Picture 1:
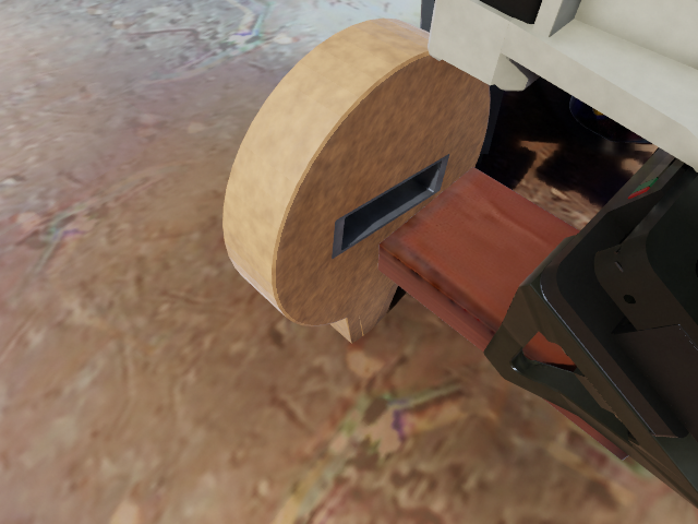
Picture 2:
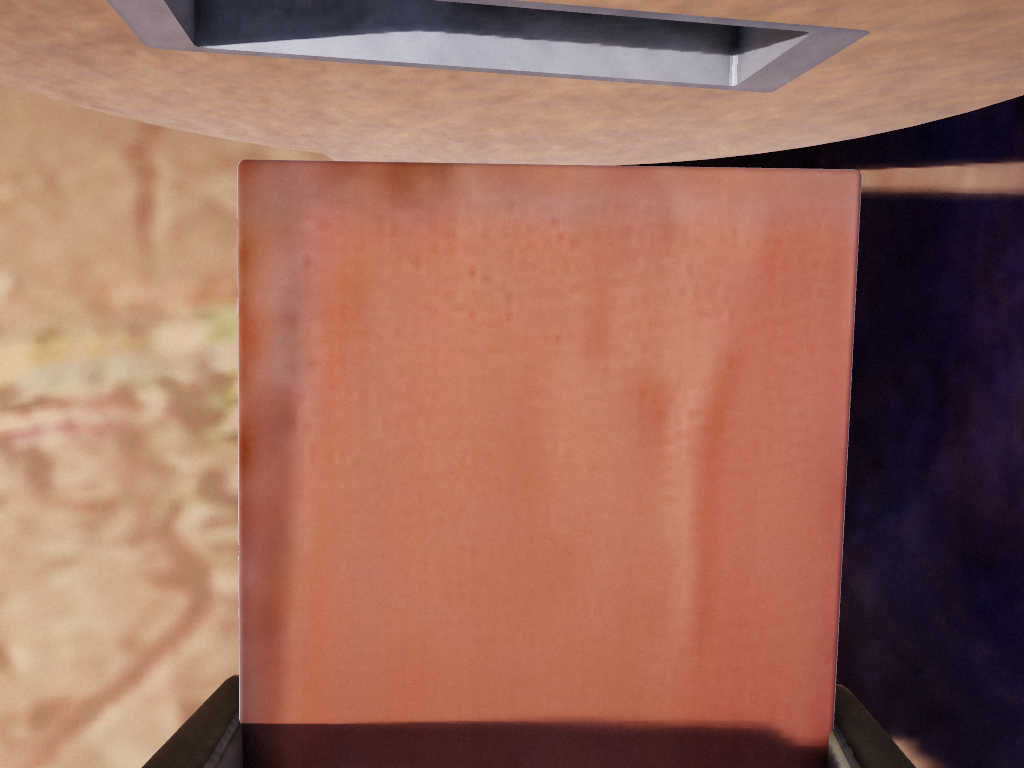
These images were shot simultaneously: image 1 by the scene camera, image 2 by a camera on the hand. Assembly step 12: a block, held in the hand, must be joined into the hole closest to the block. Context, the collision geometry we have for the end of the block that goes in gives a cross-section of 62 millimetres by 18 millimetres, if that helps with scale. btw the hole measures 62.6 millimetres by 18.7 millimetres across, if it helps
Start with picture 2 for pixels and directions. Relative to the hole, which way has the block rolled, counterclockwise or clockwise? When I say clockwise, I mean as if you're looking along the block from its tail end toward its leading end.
Counterclockwise
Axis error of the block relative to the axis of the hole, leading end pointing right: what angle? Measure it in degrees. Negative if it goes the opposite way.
-0.2
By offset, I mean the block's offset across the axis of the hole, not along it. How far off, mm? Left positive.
-6.5 mm
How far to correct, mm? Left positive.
6.5 mm
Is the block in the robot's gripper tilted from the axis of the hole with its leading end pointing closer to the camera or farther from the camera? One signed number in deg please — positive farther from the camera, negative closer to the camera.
-0.7
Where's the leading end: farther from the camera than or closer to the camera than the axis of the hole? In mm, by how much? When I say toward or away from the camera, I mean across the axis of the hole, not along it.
3.0 mm farther
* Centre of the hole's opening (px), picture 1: (393, 203)
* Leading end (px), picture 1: (426, 216)
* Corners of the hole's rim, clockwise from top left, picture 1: (344, 217), (442, 160), (433, 192), (341, 251)
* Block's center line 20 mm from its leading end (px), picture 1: (462, 241)
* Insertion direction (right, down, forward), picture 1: [-0.70, -0.56, 0.45]
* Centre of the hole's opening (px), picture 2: (488, 40)
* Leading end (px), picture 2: (545, 178)
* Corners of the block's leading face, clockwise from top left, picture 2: (235, 157), (865, 167), (804, 195), (287, 186)
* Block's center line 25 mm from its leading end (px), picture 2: (540, 406)
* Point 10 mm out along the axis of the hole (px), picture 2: (486, 137)
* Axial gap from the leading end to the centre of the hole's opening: 13.6 mm
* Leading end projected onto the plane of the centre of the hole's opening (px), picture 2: (549, 51)
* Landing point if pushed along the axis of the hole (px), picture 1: (403, 200)
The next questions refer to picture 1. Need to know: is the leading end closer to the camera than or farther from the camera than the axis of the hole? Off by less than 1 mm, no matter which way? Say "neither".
Farther
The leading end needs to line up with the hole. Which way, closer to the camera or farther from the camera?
Closer
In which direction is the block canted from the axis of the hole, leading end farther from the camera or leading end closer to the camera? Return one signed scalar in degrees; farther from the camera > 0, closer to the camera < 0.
-0.7
